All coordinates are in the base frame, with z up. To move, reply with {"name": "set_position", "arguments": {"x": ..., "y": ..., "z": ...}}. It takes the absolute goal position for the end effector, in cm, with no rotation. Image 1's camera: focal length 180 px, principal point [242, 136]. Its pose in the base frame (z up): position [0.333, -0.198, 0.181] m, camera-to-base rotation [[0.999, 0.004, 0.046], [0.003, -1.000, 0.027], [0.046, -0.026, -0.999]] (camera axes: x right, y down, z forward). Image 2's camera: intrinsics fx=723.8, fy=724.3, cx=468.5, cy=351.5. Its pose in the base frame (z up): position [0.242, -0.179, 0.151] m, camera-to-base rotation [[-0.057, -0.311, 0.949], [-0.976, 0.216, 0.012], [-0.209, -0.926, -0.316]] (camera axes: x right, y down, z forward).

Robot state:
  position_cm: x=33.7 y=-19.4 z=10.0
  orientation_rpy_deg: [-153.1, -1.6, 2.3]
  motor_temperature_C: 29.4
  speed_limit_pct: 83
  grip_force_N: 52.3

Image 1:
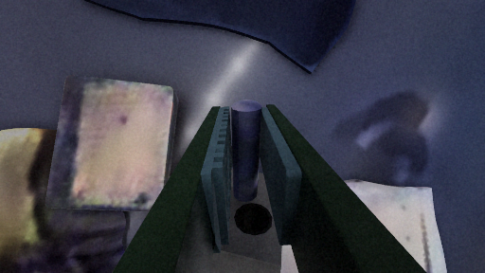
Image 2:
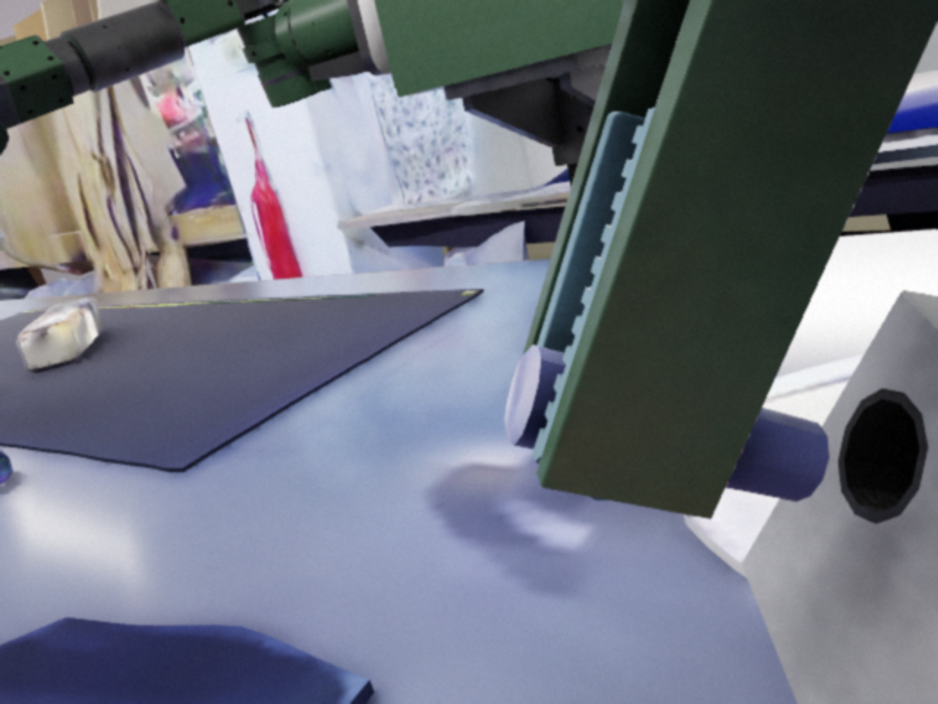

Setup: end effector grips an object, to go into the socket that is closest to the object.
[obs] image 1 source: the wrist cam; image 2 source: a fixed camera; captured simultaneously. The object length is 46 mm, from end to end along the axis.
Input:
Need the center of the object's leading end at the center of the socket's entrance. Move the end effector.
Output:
{"name": "set_position", "arguments": {"x": 34.1, "y": -20.8, "z": 9.5}}
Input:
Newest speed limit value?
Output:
83%
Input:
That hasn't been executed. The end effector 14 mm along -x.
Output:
{"name": "set_position", "arguments": {"x": 32.3, "y": -19.4, "z": 10.0}}
